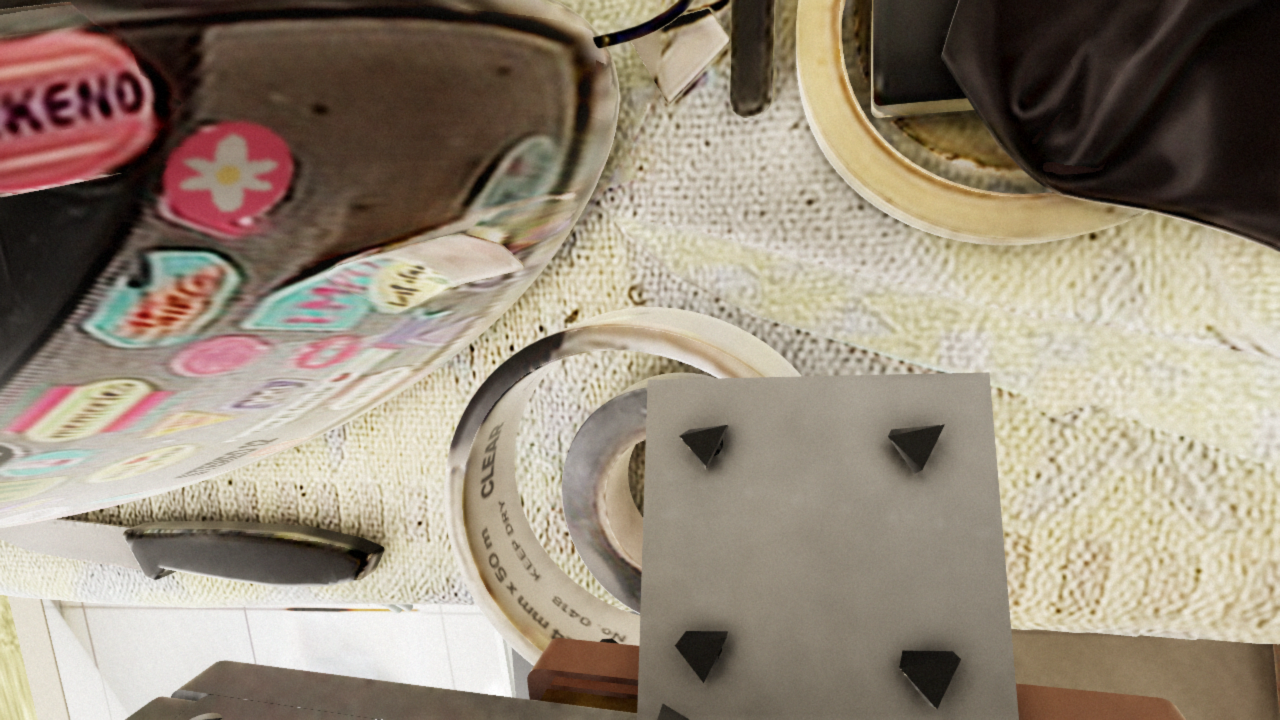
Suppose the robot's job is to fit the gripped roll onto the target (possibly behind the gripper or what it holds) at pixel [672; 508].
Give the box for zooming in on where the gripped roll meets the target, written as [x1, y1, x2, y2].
[420, 160, 960, 700]
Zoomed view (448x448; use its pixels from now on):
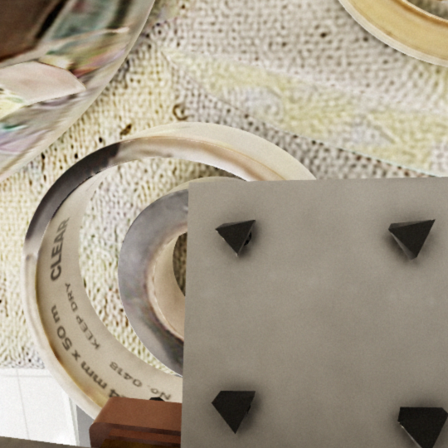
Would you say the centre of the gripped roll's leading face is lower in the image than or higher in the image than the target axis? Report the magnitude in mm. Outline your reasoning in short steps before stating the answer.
Leading end at [196, 263], target at [209, 289]
Gap along the axis ≈ 12.0 mm
Pushed straight on, it lands at [205, 253]
Its miss has a component of 36.0 px up in the image
Scale that way ≈ 2.82 px/mm
Offset = 36.0 / 2.82 = 12.8 mm
So: 12.8 mm higher
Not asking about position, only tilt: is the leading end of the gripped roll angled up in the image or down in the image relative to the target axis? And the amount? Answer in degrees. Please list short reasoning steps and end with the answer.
Leading end at [196, 263]
20 mm back along its center line: [179, 288]
If it were straight, that would be at [178, 285]
The difference has a component of 3.5 px down in the image
At about 3.37 px/mm, that's 3.5 / 3.37 = 1.0 mm
Its back end leans asin(1.0 / 20) = 3° that way, so its leading end points up in the image
So: 3 degrees up
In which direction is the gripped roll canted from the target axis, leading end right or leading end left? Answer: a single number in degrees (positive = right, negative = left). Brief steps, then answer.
Leading end at [196, 263]
20 mm back along its center line: [179, 288]
If it were straight, that would be at [178, 285]
The difference has a component of 1.1 px right
At about 3.39 px/mm, that's 1.1 / 3.39 = 0.3 mm
Its back end leans asin(0.3 / 20) = 1° that way, so its leading end points left
So: -1
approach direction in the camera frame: [0.28, -0.13, 0.95]
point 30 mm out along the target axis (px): [184, 325]
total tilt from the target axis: 3 degrees
